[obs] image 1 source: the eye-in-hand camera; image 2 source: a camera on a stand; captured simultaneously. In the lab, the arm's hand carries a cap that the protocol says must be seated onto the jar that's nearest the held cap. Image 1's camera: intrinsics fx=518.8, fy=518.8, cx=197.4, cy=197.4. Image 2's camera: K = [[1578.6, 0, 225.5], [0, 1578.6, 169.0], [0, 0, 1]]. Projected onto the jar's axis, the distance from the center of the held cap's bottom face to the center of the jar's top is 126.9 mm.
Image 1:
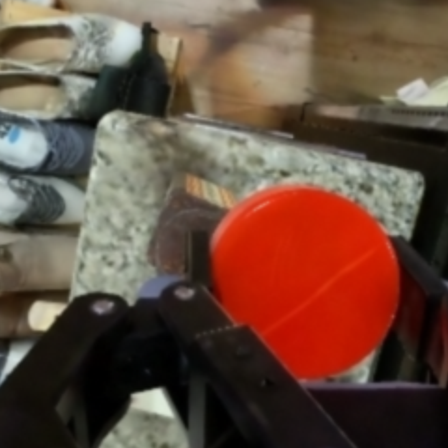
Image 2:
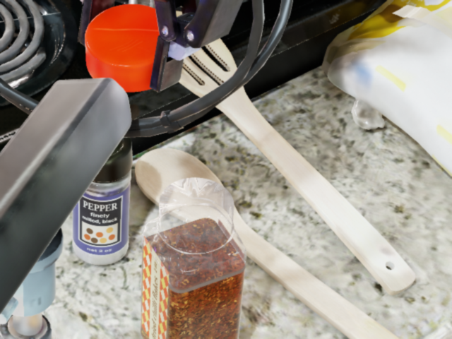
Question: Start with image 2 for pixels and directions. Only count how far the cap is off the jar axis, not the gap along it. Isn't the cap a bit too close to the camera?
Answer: Yes
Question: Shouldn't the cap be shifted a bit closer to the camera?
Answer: No
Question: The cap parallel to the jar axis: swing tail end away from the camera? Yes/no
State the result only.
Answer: Yes
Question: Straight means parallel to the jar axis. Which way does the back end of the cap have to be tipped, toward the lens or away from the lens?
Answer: Away from the lens
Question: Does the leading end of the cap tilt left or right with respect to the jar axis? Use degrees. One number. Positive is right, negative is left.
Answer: 3.8
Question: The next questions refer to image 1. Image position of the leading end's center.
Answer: (290, 271)
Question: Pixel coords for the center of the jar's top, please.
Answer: (198, 261)
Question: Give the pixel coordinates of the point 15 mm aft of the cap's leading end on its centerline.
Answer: (299, 281)
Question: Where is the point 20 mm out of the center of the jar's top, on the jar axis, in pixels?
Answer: (198, 272)
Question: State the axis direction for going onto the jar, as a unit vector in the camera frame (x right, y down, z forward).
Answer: [0.00, -0.18, 0.98]
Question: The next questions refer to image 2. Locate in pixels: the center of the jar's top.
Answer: (196, 203)
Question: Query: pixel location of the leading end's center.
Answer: (132, 60)
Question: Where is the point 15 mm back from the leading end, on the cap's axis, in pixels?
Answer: (131, 42)
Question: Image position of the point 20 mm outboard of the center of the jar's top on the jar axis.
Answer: (198, 181)
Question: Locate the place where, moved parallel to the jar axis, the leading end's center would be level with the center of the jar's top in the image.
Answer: (127, 209)
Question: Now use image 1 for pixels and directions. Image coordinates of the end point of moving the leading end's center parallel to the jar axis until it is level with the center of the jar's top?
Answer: (250, 199)
